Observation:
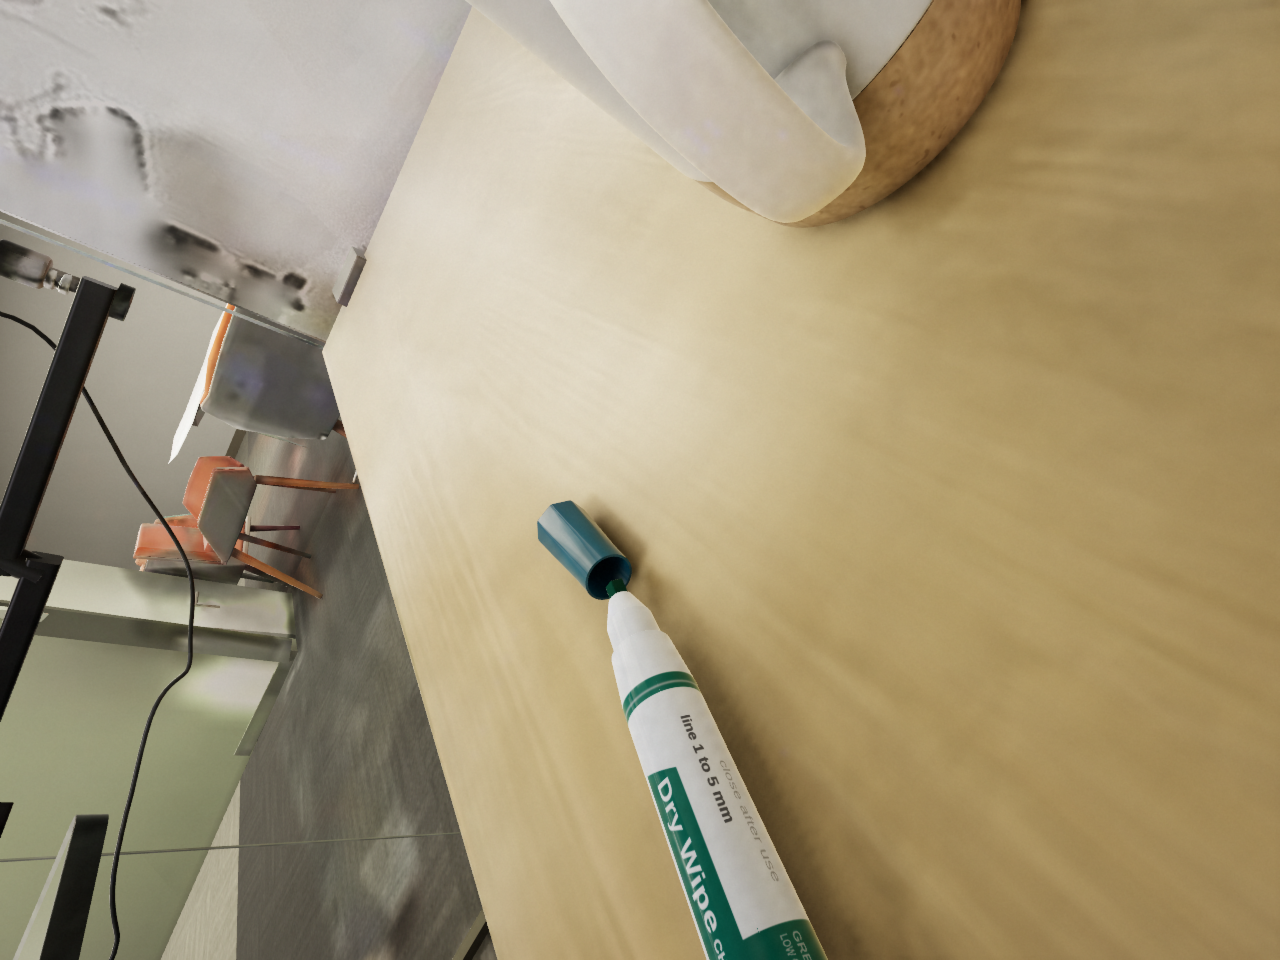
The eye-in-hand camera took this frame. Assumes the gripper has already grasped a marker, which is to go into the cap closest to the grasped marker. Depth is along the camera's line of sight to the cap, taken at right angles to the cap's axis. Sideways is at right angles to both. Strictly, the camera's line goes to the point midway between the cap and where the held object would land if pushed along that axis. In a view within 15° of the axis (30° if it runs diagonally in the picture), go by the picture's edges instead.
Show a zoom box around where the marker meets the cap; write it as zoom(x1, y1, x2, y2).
zoom(540, 490, 710, 660)
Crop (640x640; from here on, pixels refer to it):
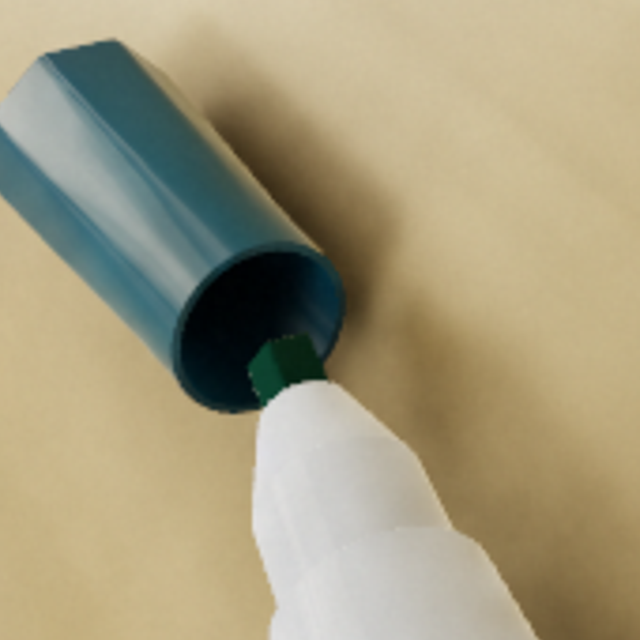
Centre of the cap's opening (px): (260, 329)
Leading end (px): (282, 339)
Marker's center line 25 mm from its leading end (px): (394, 612)
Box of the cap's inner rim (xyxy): [180, 251, 337, 405]
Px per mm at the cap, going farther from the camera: 10.2
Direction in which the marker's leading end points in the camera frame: [-0.32, -0.59, 0.74]
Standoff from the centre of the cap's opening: 5 mm
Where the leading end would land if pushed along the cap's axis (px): (250, 304)
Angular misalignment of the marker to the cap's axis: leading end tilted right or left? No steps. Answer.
Right
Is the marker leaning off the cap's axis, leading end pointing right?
Yes
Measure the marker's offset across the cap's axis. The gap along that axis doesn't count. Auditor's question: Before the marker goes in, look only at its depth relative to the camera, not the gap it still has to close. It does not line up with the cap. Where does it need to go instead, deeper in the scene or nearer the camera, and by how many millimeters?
Deeper in the scene, 2 mm
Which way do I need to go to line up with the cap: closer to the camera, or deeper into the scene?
Deeper into the scene.
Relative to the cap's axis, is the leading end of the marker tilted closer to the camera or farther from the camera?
Closer
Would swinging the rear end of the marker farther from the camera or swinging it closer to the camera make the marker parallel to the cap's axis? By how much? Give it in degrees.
Closer, 5 degrees
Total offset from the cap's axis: 3 mm
